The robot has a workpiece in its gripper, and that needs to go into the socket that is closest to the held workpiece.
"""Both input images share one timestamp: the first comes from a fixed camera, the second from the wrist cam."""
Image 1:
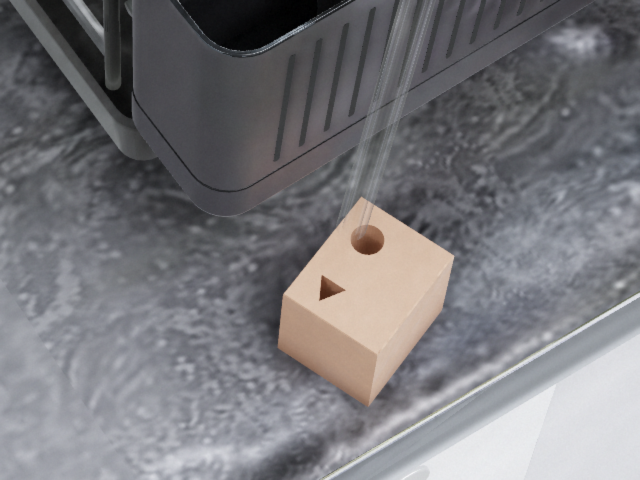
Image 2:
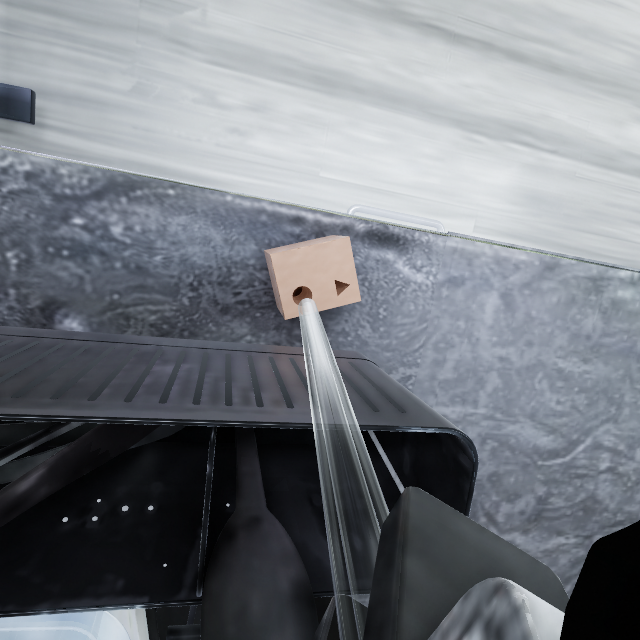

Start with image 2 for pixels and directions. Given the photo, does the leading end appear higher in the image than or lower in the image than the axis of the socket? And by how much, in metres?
lower, 0.006 m
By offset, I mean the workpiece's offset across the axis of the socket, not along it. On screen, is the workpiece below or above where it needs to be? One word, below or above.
below
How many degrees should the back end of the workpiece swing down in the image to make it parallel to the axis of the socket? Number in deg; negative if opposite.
-0.3
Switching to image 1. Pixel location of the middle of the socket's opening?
[367, 239]
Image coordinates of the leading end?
[351, 227]
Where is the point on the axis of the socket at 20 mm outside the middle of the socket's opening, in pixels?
[372, 211]
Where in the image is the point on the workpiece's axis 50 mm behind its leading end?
[376, 141]
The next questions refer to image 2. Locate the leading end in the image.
[307, 307]
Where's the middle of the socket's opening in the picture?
[302, 296]
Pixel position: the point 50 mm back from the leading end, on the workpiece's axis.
[312, 328]
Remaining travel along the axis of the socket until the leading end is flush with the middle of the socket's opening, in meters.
0.003 m
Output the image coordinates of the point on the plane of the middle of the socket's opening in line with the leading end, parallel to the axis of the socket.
[306, 306]
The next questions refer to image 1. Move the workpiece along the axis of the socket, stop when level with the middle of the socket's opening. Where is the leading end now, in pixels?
[350, 231]
